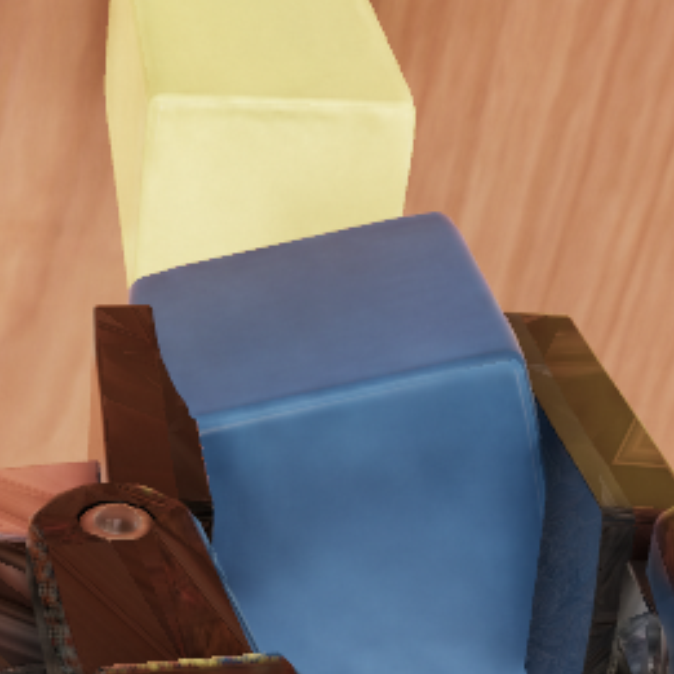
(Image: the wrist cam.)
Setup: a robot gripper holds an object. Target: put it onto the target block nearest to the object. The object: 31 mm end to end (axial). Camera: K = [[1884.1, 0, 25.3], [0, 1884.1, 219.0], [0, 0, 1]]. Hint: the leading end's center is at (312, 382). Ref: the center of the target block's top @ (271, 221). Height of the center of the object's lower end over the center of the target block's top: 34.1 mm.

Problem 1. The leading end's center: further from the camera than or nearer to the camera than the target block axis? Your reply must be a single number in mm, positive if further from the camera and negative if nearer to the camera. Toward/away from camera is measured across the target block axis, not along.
-2.4
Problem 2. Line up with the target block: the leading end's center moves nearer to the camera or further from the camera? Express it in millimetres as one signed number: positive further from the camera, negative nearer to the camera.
2.4
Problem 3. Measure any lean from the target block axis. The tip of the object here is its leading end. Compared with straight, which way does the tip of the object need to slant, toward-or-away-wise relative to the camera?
Toward the camera
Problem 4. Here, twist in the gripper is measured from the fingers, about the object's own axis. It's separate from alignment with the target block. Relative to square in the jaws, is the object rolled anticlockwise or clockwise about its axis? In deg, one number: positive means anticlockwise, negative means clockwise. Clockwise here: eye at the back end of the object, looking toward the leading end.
15.2
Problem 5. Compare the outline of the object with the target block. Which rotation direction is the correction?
Clockwise
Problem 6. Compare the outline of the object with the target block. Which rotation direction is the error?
Counterclockwise
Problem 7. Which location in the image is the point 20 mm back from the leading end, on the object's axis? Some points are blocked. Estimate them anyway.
(343, 492)
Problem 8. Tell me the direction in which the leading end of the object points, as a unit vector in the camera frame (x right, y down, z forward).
[0.01, -0.38, 0.93]
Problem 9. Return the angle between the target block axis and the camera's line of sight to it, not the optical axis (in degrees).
30.7
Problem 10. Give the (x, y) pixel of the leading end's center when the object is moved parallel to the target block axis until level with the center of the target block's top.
(265, 203)
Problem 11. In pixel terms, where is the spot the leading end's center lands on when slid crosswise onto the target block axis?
(319, 402)
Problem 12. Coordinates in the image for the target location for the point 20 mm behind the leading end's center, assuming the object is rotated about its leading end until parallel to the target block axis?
(347, 518)
